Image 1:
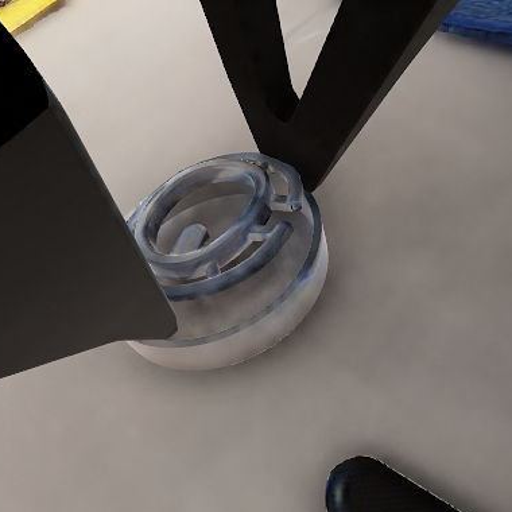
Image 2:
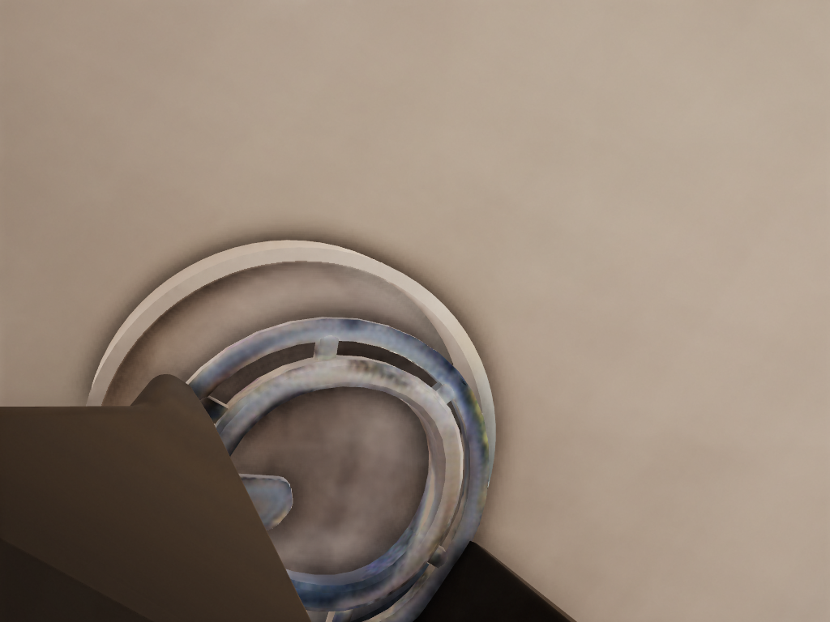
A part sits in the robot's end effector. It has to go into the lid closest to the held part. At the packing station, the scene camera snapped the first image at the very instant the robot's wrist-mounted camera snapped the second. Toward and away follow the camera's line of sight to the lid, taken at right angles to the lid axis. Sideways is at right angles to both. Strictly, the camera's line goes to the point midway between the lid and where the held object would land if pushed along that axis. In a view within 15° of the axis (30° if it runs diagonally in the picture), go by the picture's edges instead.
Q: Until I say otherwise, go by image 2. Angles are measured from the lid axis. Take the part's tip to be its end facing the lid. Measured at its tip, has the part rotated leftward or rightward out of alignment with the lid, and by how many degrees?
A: Leftward, 5°

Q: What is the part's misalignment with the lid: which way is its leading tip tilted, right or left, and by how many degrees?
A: Left, 5 degrees

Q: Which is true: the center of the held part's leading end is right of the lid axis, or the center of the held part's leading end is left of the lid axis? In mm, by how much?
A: right, 1 mm

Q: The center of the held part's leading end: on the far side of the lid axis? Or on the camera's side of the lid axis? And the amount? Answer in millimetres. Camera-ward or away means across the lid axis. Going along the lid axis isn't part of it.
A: far side, 4 mm

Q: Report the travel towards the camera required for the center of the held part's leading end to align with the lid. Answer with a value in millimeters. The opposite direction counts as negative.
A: 4

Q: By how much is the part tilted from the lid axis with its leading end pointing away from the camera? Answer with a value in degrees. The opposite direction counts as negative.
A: 4

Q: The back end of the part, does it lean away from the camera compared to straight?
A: No
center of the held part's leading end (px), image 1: [212, 222]
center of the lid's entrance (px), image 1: [203, 244]
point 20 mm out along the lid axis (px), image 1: [158, 163]
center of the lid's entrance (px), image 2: [299, 455]
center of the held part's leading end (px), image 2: [322, 491]
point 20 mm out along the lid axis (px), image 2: [333, 526]
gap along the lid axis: 4 mm
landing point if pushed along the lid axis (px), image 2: [316, 479]
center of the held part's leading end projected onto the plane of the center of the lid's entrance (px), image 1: [219, 236]
